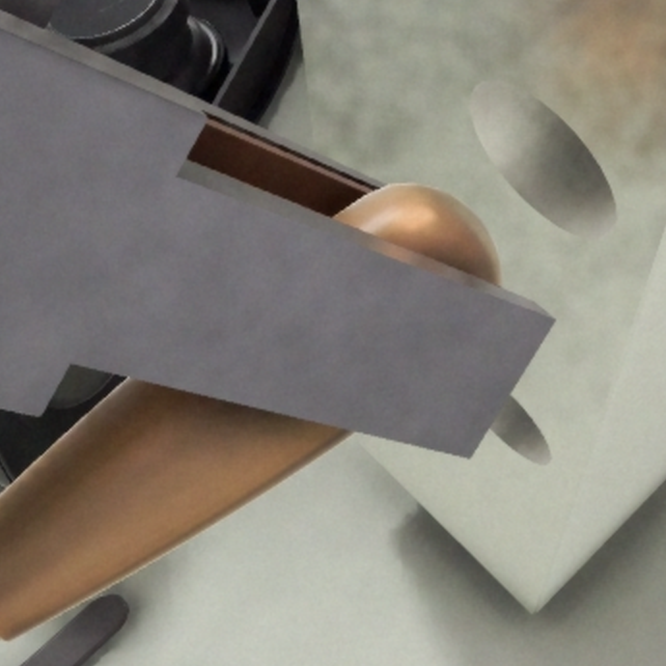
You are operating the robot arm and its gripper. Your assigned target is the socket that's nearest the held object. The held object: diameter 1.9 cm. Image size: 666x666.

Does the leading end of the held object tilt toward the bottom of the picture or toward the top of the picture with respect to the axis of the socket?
Down

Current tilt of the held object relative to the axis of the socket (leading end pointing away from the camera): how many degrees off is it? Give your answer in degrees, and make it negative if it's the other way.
-6
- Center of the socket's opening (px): (541, 161)
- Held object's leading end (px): (479, 223)
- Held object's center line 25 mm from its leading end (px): (284, 369)
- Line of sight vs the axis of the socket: 66°
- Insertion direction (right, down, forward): [0.72, -0.62, 0.32]
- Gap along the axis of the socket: 9.9 mm
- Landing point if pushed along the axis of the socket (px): (545, 165)
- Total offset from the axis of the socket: 0.6 mm
